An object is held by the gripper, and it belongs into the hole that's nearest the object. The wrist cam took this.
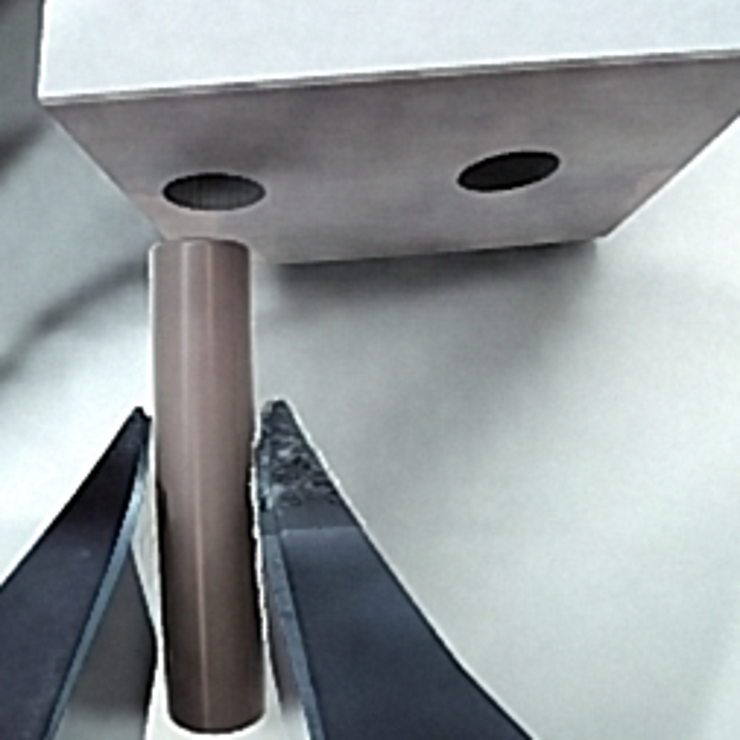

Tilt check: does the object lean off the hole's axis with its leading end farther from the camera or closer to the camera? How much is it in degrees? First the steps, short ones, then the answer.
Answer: Leading end at x=200, y=247
50 mm back along its center line: x=215, y=656
If it were straight, that would be at x=216, y=664
The difference has a component of 7.7 px farther from the camera
At about 2.05 px/mm, that's 7.7 / 2.05 = 3.8 mm
Its tail end leans asin(3.8 / 50) = 4° that way, so its leading end points closer to the camera
So: Closer, 4°
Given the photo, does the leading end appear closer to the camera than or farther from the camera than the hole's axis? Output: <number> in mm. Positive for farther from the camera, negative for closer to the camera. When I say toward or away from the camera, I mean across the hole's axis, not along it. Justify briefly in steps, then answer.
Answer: Leading end at x=200, y=247, hole at x=214, y=193
Gap along the axis ≈ 9.7 mm
Pushed straight in, it lands at x=199, y=169
Its miss has a component of 24.0 px closer to the camera
Scale that way ≈ 2.24 px/mm
Offset = 24.0 / 2.24 = 10.7 mm
So: -10.7
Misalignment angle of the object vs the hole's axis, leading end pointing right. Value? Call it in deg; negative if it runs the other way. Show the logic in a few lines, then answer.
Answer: Leading end at x=200, y=247
50 mm back along its center line: x=215, y=656
If it were straight, that would be at x=216, y=664
The difference has a component of 0.4 px left
At about 8.64 px/mm, that's 0.4 / 8.64 = 0.0 mm
Its tail end leans asin(0.0 / 50) = 0° that way
So: 0
